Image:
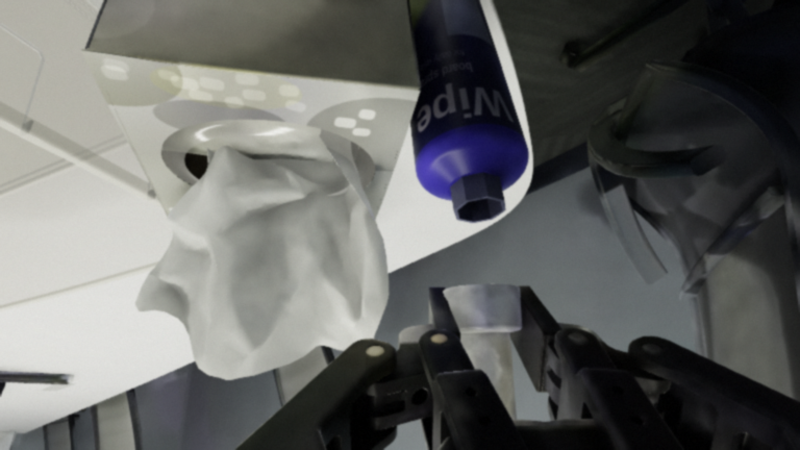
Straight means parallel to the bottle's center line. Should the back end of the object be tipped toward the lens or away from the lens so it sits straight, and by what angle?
Toward the lens, 10°

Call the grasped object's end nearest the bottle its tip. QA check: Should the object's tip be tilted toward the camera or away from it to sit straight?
The tip should be tilted 10° away from the camera.

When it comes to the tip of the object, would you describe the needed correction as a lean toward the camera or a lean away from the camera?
Away

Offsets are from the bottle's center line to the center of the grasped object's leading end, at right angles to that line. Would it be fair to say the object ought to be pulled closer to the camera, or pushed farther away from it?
pushed

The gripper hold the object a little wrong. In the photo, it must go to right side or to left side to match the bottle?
Right side

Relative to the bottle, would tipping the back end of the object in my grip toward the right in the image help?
Yes
